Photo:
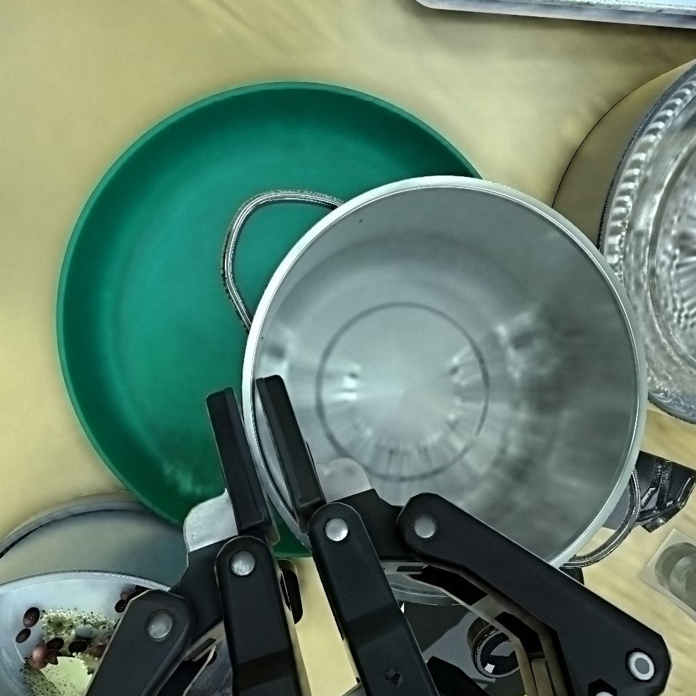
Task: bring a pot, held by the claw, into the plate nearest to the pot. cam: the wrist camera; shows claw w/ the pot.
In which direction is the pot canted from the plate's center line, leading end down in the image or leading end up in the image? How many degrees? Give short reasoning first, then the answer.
Leading end at (404, 391)
50 mm back along its center line: (454, 390)
If it were straight, that would be at (452, 430)
The difference has a component of 38.6 px up in the image
At about 3.33 px/mm, that's 38.6 / 3.33 = 11.6 mm
Its tail end leans asin(11.6 / 50) = 13° that way, so its leading end points down in the image
Final answer: Down, 13°

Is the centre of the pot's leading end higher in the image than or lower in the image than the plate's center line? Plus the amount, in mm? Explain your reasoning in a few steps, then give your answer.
Leading end at (404, 391), plate at (314, 345)
Gap along the axis ≈ 13.2 mm
Pushed straight in, it lands at (395, 384)
Its miss has a component of 42.2 px down in the image
Scale that way ≈ 2.47 px/mm
Offset = 42.2 / 2.47 = 17.1 mm
Final answer: Lower, 17.1 mm

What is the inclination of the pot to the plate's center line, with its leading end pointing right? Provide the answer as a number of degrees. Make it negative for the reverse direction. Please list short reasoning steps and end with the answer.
Leading end at (404, 391)
50 mm back along its center line: (454, 390)
If it were straight, that would be at (452, 430)
The difference has a component of 1.1 px right
At about 3.27 px/mm, that's 1.1 / 3.27 = 0.3 mm
Its tail end leans asin(0.3 / 50) = 0° that way
Final answer: 0

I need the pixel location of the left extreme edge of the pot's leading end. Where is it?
(273, 397)

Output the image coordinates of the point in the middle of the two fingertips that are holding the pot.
(249, 401)

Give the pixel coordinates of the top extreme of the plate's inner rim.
(310, 88)

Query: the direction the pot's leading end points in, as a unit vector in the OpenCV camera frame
[-0.19, 0.00, 0.98]

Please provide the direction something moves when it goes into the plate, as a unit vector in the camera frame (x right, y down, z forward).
[-0.19, -0.23, 0.95]

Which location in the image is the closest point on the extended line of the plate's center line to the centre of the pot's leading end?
(319, 350)
